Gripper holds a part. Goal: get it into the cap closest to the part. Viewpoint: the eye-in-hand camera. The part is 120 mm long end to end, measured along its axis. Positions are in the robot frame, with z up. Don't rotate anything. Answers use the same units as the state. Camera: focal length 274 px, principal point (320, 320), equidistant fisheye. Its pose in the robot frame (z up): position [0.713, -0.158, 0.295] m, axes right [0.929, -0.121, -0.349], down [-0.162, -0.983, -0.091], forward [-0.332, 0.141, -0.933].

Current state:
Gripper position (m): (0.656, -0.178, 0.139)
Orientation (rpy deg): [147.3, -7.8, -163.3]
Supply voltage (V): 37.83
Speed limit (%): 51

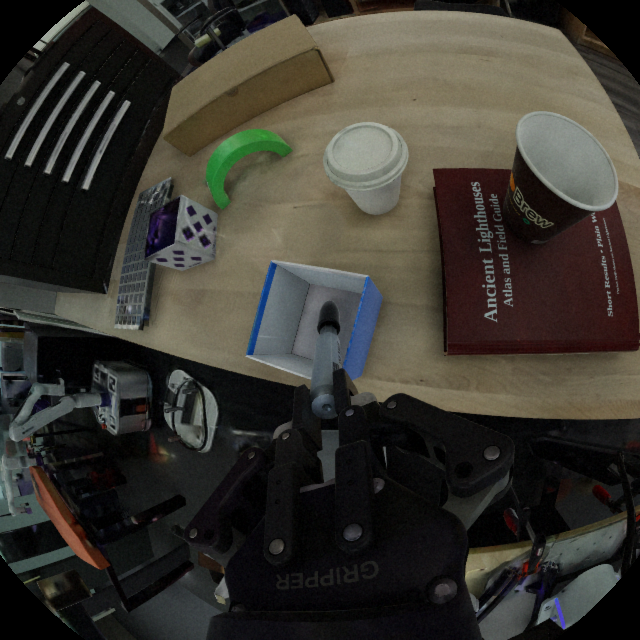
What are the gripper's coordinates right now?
(0.656, -0.178, 0.139)

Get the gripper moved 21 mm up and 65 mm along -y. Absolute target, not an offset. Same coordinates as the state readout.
(0.656, -0.243, 0.160)

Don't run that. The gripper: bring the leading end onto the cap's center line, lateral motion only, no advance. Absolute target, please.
(0.657, -0.176, 0.140)
